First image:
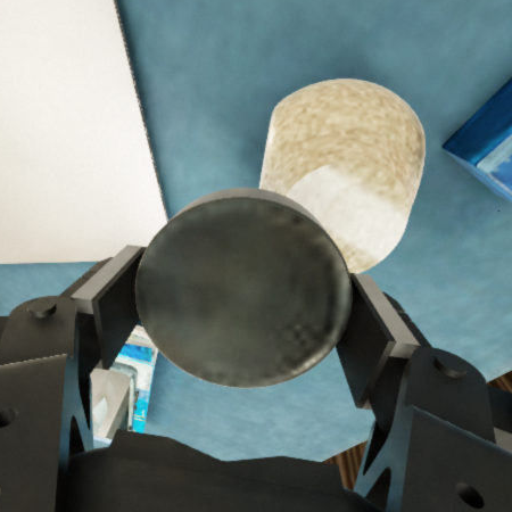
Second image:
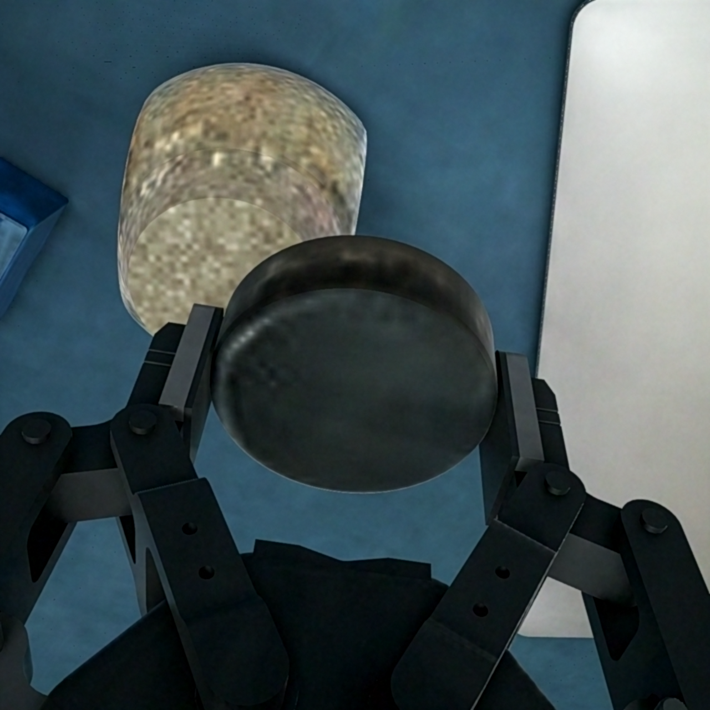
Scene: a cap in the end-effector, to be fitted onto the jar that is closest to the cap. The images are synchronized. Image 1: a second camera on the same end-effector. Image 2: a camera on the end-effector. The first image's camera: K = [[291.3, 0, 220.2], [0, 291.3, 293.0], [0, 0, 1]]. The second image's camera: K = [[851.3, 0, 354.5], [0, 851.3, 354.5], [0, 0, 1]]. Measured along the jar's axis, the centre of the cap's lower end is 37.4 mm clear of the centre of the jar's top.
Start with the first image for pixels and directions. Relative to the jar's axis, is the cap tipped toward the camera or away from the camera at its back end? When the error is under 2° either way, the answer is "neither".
Toward

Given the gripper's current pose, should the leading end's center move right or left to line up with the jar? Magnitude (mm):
Right, 38.3 mm

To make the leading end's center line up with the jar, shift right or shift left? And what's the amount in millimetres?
Right, 38.3 mm
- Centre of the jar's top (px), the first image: x=337, y=227
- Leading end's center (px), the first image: x=241, y=283
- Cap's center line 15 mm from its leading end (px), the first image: x=239, y=304
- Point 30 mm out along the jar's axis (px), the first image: x=352, y=264
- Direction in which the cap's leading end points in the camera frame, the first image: [0.11, -0.47, 0.88]
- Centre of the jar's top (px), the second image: x=224, y=288
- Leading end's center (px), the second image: x=356, y=348
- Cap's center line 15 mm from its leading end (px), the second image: x=352, y=390
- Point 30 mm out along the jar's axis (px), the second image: x=206, y=342
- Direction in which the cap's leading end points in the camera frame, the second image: [0.06, -0.66, 0.75]
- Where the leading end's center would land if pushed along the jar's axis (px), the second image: x=359, y=279
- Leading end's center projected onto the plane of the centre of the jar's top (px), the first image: x=248, y=235
